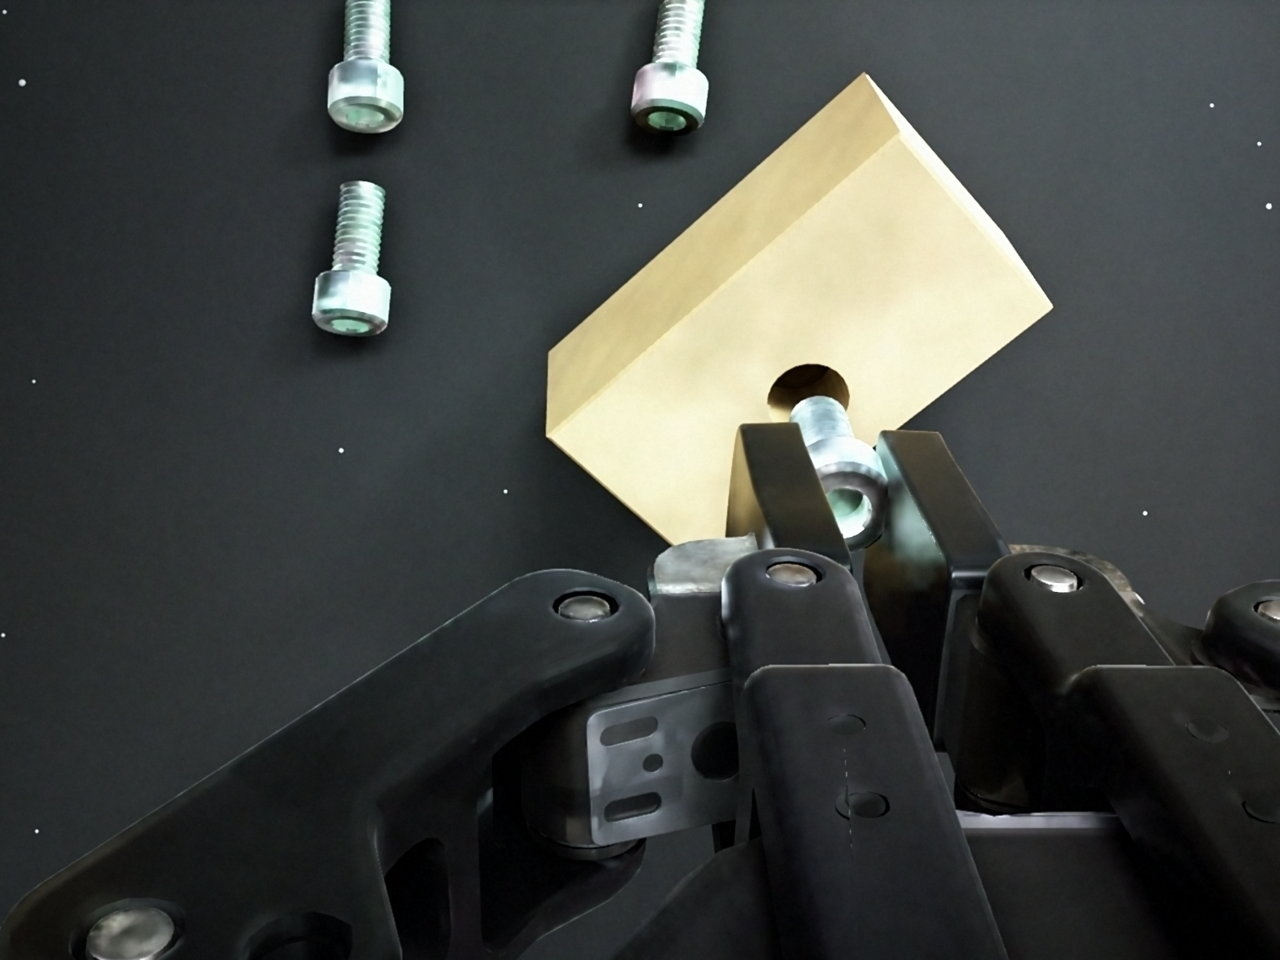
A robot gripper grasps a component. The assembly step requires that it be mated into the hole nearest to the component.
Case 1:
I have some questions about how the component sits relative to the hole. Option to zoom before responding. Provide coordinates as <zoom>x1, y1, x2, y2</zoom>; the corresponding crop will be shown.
<zoom>700, 270, 1020, 590</zoom>
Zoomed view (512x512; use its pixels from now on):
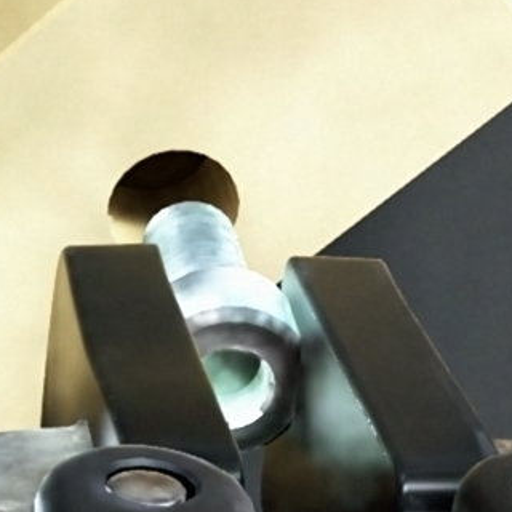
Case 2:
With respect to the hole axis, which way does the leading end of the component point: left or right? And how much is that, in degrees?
0 deg
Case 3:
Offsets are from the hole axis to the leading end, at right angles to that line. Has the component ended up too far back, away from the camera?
No
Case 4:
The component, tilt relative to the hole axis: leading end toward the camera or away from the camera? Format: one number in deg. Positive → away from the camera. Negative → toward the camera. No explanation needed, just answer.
5
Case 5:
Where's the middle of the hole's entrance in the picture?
(173, 208)
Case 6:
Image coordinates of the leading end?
(188, 244)
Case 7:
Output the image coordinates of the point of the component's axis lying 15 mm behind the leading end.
(212, 330)
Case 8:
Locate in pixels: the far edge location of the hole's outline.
(189, 263)
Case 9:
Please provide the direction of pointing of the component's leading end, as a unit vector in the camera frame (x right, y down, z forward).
[-0.01, -0.46, 0.89]
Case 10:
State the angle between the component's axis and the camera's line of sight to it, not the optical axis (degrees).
26
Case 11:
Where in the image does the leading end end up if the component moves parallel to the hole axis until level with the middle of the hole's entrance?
(171, 188)
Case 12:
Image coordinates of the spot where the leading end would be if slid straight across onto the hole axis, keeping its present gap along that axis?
(190, 265)
